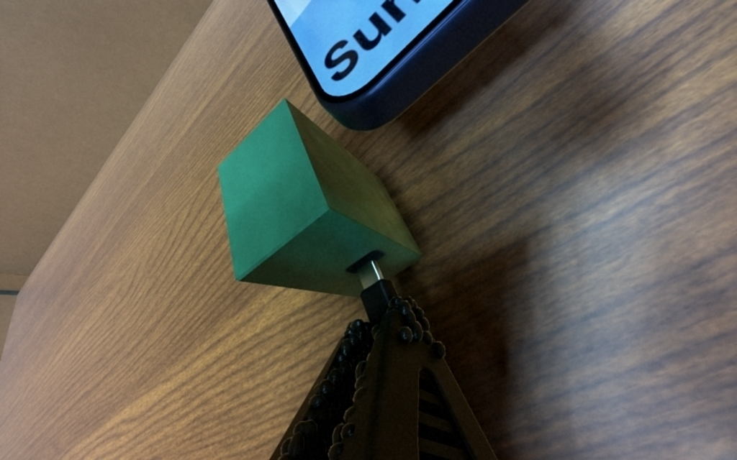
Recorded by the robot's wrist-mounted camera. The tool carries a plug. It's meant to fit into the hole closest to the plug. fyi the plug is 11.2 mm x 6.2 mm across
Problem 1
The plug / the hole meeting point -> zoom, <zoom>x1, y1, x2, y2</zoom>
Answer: <zoom>330, 230, 430, 330</zoom>
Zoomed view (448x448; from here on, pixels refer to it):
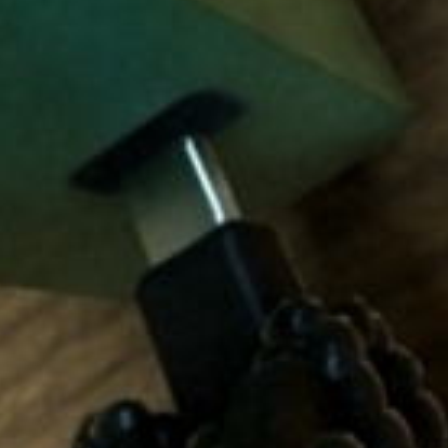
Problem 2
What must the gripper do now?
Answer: Tilt the plug's rear end 5.1° towards the camera, pivoting on its leading end. Turn it 10.5° clockwise, as seen from its rear end. Then slide it straight in.
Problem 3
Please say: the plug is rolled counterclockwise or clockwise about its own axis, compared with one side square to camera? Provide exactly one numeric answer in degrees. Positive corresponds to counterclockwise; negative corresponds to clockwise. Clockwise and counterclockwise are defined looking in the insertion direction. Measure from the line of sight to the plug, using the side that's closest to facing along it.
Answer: 35.6
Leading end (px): (159, 153)
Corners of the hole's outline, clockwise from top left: (62, 180), (198, 87), (251, 109), (121, 195)
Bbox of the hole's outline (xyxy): [62, 87, 251, 195]
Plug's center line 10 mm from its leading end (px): (210, 277)
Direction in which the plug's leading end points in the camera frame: [-0.37, -0.83, 0.42]
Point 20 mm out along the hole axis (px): (267, 398)
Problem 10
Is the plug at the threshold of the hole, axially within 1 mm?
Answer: Yes
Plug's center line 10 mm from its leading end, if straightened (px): (211, 273)
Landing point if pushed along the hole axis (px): (156, 146)
